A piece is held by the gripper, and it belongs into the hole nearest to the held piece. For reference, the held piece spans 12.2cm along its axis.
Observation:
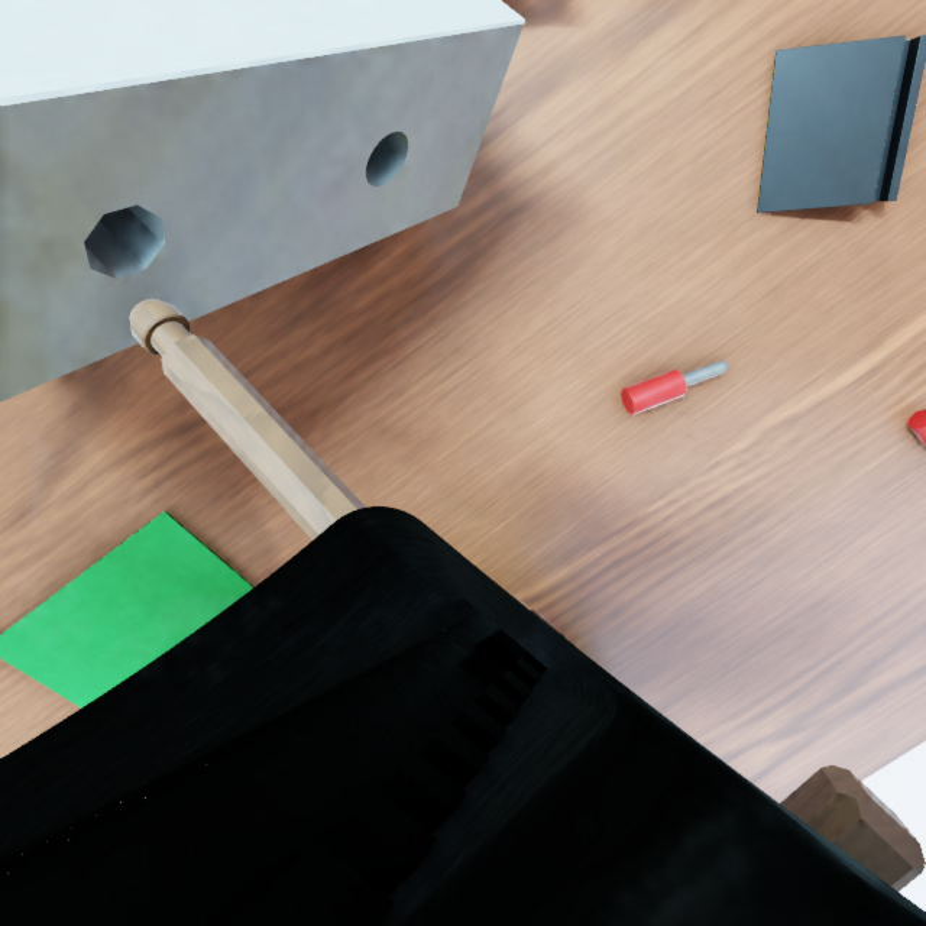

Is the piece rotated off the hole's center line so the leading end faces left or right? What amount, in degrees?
right, 1°
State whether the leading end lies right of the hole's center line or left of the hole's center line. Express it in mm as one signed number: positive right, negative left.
-6
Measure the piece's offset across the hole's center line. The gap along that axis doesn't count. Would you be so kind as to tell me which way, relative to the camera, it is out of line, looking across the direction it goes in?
Toward the camera
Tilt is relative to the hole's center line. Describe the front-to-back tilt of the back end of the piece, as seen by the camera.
Leaning toward the camera
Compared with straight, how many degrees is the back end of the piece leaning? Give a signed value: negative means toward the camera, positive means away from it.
-6°
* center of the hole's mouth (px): (126,243)
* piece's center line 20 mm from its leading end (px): (219,391)
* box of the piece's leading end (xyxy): [125, 294, 167, 330]
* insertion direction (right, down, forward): [-0.71, -0.69, 0.15]
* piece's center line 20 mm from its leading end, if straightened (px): (226,394)
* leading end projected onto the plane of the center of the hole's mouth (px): (87,252)
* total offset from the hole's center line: 7 mm
